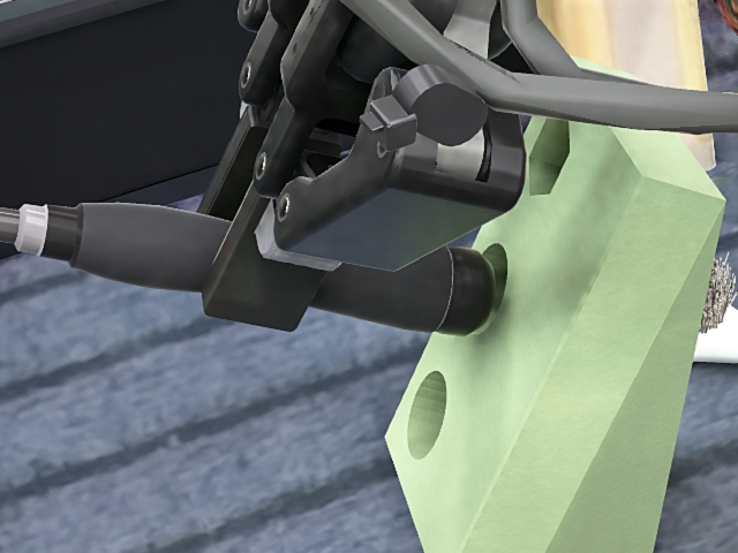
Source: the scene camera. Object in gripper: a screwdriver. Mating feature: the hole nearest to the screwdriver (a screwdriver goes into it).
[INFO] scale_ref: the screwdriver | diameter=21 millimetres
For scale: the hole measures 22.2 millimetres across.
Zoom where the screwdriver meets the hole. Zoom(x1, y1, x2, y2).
zoom(310, 120, 590, 400)
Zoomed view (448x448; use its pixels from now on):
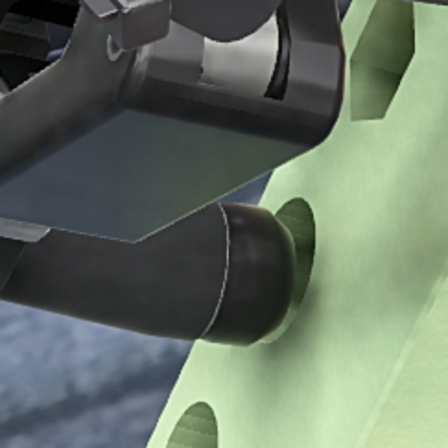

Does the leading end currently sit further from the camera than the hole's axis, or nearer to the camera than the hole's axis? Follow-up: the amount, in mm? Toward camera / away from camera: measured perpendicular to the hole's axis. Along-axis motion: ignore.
6 mm nearer

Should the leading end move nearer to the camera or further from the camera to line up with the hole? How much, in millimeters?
6 mm further

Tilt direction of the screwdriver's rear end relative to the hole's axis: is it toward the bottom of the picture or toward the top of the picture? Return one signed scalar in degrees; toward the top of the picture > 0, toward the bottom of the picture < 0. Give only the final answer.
-6

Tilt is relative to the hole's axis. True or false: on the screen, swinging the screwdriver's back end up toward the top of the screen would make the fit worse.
False
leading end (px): (284, 281)
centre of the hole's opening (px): (280, 270)
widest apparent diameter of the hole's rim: 151 px
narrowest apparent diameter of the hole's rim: 59 px
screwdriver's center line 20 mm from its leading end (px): (156, 263)
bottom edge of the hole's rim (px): (261, 343)
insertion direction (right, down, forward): [0.91, 0.24, 0.34]
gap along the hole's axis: 2 mm
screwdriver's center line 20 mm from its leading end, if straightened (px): (160, 249)
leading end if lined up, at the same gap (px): (270, 267)
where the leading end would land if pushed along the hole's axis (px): (294, 284)
